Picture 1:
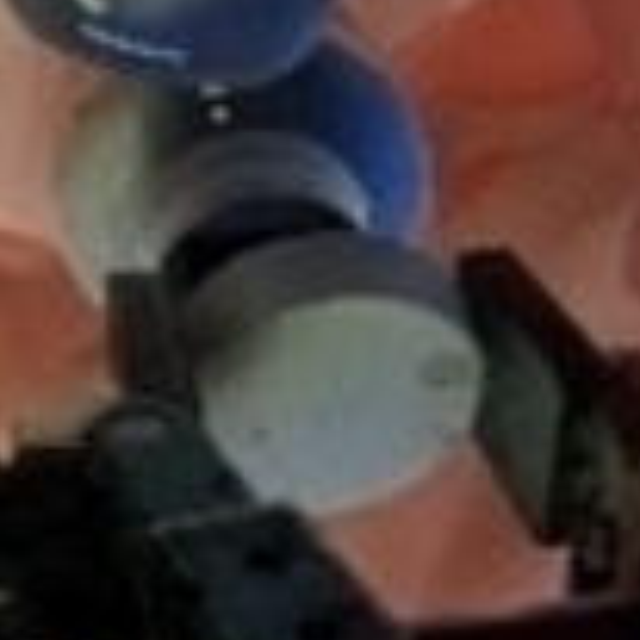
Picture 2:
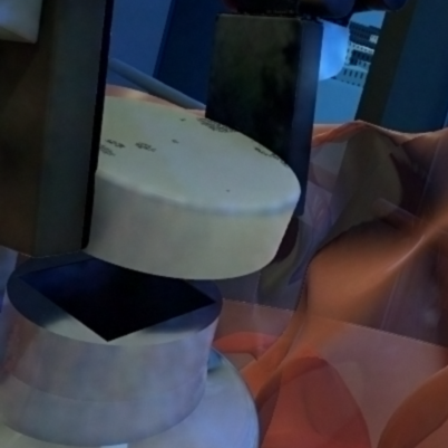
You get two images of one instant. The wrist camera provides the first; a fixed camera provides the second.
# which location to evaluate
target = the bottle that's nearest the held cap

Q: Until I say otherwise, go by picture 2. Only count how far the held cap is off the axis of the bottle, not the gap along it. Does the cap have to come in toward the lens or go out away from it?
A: in

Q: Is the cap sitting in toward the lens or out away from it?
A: out

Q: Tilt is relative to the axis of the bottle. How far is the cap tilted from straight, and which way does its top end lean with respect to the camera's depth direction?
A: 3 degrees, top end toward the camera

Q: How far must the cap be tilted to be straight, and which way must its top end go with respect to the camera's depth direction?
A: 3 degrees, top end away from the camera

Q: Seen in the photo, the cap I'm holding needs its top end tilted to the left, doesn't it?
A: Yes

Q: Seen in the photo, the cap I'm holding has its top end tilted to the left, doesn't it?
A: No
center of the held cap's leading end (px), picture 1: [312, 351]
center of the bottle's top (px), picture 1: [267, 294]
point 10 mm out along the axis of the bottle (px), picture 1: [278, 341]
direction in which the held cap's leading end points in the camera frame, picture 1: [-0.04, -0.61, 0.79]
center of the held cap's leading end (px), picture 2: [160, 209]
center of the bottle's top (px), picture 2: [122, 289]
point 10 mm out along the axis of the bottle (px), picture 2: [137, 231]
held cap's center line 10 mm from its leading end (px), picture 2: [181, 154]
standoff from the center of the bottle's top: 12.9 mm
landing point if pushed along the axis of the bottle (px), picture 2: [141, 282]
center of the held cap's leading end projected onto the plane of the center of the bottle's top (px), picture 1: [296, 290]
